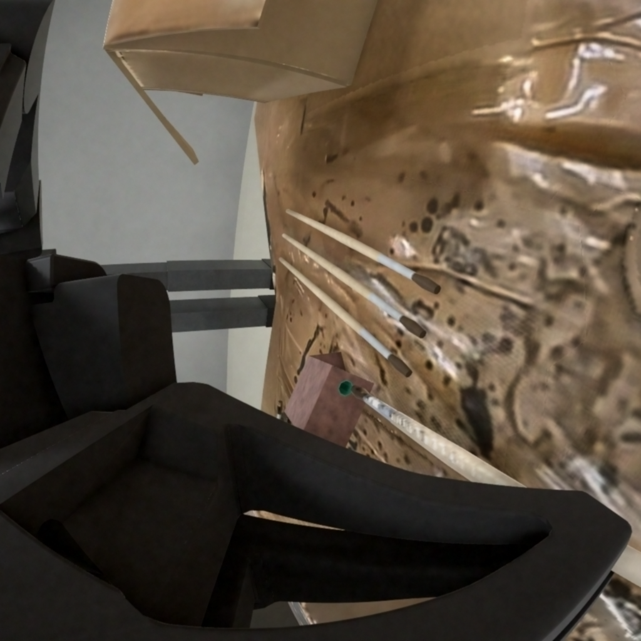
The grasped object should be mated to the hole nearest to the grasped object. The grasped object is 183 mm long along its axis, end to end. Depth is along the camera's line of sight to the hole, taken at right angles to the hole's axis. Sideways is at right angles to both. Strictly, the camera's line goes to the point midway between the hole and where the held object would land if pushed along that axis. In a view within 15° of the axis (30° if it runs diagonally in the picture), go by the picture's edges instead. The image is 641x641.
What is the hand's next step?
Swing the grasped object's rear end 3 degrees up in the image, pivoting on its leading end. Move the grasped object 2 mm down in the image. Then guide it straight in.

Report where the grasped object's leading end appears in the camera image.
(354, 389)

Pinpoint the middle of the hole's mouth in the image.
(345, 388)

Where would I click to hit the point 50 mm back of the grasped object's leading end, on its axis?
(403, 422)

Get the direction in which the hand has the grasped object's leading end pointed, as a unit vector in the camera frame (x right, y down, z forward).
[-0.23, -0.03, 0.97]

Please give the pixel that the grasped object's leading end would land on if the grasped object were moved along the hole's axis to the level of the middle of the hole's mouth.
(347, 385)

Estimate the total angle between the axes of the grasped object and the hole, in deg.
3 degrees
